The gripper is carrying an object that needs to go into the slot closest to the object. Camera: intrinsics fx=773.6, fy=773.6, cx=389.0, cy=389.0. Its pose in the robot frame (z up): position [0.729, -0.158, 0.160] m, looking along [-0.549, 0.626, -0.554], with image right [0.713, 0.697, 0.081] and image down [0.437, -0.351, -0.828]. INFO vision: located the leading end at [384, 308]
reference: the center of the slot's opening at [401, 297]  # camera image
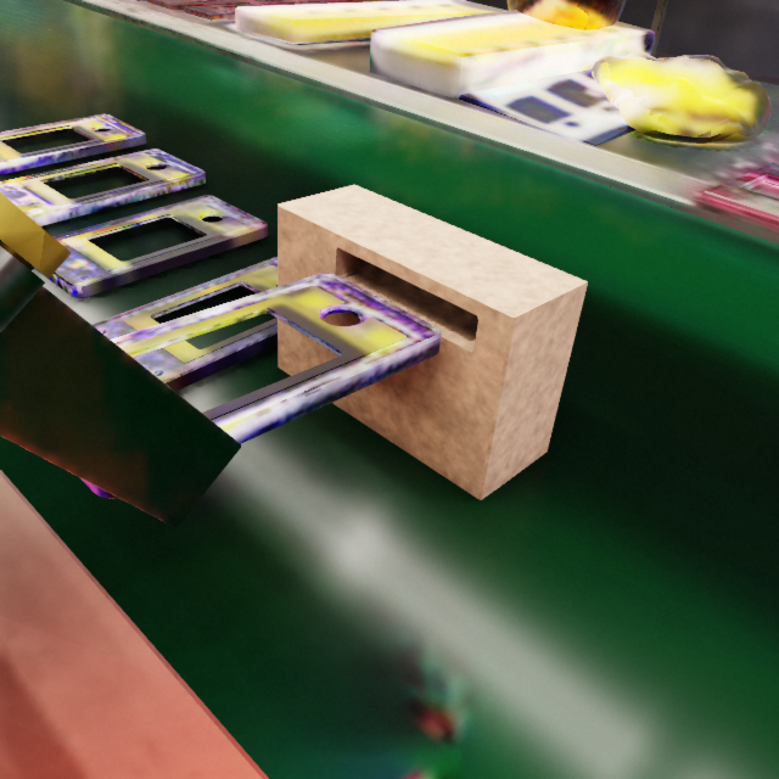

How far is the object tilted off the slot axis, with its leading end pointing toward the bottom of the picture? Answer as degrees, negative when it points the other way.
1
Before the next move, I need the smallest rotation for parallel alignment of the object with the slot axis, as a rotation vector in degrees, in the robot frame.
[0, 0, 2]
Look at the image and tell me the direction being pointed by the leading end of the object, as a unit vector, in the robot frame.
[0.03, 1.00, -0.01]
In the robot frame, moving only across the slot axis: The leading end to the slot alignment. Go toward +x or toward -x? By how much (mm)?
4.8 mm +x
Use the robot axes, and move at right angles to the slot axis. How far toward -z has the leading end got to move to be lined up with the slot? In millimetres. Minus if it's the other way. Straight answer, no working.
-5.4
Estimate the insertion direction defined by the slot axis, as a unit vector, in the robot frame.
[0.00, 1.00, 0.00]
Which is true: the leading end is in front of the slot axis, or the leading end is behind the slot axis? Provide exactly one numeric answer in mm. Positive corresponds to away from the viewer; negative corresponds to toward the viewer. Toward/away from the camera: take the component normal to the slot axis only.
7.1
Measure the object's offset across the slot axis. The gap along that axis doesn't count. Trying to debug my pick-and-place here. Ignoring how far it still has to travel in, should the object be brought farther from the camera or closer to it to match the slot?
Closer
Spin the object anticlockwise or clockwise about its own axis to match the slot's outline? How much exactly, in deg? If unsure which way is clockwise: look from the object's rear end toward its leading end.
1° clockwise
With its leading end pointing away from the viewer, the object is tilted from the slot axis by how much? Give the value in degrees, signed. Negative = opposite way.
-1
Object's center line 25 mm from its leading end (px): [321, 331]
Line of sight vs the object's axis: 50°
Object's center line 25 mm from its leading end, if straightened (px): [323, 333]
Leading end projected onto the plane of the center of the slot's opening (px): [388, 306]
